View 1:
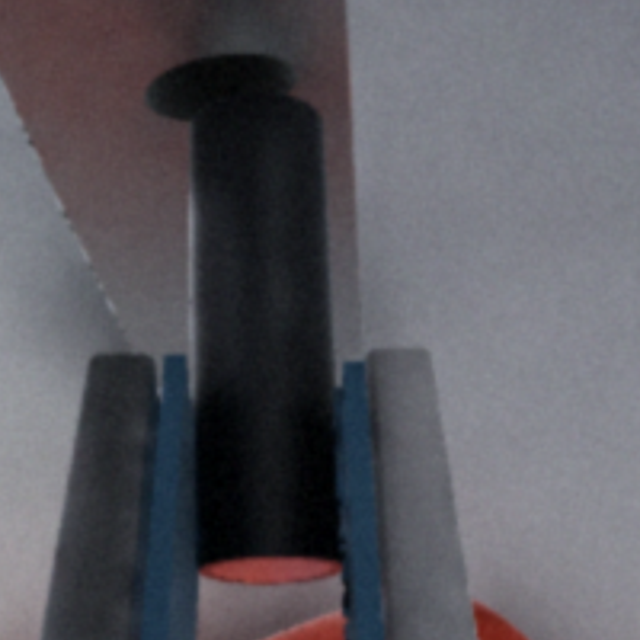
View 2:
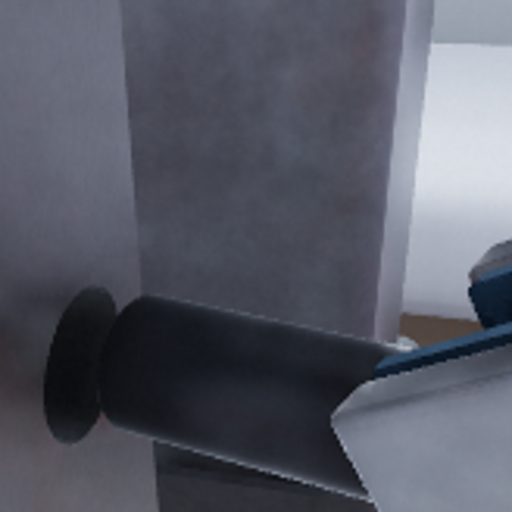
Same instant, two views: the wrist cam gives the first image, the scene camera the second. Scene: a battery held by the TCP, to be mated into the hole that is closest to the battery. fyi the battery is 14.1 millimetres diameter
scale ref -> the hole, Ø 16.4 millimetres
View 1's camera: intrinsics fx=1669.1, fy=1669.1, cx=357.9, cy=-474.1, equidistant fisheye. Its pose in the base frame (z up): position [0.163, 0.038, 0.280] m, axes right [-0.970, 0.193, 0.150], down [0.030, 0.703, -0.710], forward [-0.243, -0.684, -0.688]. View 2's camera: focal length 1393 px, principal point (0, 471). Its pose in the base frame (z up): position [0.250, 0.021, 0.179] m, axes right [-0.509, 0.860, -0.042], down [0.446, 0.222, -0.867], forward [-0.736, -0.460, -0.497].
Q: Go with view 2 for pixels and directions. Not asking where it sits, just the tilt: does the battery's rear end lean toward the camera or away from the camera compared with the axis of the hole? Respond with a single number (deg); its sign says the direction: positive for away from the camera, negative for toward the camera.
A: -8
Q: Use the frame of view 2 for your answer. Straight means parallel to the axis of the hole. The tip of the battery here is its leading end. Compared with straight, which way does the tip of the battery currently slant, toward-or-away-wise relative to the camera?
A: Away from the camera
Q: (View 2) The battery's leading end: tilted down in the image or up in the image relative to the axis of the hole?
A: Up
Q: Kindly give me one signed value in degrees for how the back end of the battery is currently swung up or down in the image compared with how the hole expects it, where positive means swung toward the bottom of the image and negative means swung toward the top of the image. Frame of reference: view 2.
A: +2°
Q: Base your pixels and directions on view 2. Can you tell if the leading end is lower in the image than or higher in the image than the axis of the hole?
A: Higher
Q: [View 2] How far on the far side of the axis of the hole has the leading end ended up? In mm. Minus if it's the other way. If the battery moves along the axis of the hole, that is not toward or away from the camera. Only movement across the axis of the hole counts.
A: 3
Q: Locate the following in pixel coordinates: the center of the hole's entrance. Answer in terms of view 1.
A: (220, 88)
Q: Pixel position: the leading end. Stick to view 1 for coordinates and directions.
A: (256, 110)
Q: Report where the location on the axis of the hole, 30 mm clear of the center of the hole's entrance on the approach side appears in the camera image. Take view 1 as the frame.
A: (268, 351)
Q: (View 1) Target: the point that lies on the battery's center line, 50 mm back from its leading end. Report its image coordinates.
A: (271, 567)
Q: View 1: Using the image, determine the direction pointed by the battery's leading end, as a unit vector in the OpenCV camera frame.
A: [-0.06, -0.67, 0.74]
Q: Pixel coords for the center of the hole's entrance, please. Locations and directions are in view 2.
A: (83, 365)
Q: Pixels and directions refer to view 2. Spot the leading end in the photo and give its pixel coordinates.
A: (123, 358)
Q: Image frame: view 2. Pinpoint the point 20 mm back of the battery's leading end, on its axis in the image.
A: (299, 402)
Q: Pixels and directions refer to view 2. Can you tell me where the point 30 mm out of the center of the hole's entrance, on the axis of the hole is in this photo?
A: (374, 427)
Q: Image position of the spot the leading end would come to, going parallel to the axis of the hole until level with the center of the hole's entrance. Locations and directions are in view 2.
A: (98, 353)
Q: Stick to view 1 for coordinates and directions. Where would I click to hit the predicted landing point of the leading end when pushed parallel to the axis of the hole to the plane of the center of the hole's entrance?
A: (251, 86)
